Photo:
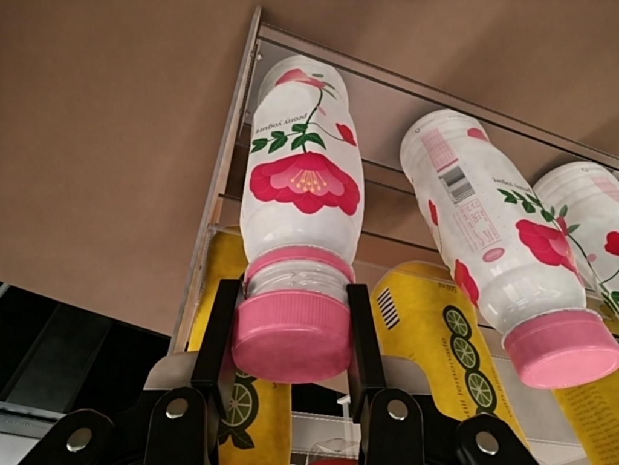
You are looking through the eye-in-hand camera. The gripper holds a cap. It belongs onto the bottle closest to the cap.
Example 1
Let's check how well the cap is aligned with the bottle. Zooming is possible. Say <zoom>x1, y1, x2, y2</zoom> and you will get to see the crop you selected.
<zoom>160, 220, 390, 450</zoom>
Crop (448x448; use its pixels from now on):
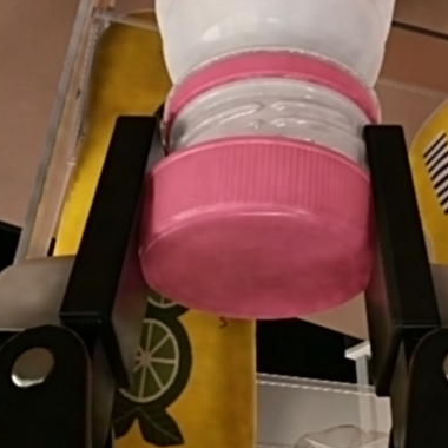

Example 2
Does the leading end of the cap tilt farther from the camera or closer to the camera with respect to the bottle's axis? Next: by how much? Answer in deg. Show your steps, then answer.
Leading end at (260, 206)
10 mm back along its center line: (258, 261)
If it were straight, that would be at (258, 260)
The difference has a component of 0.7 px farther from the camera
At about 3.01 px/mm, that's 0.7 / 3.01 = 0.2 mm
Its tail end leans asin(0.2 / 10) = 1° that way, so its leading end points closer to the camera
Answer: closer, 1°

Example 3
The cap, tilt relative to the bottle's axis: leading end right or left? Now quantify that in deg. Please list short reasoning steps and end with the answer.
Leading end at (260, 206)
10 mm back along its center line: (258, 261)
If it were straight, that would be at (258, 260)
The difference has a component of 0.5 px left
At about 6.21 px/mm, that's 0.5 / 6.21 = 0.1 mm
Its tail end leans asin(0.1 / 10) = 1° that way, so its leading end points right
Answer: right, 1°
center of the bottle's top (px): (271, 196)
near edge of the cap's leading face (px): (261, 134)
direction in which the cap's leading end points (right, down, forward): [0.00, -0.70, 0.72]
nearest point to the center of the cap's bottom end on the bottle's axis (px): (271, 208)
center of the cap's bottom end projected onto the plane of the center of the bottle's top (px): (260, 194)
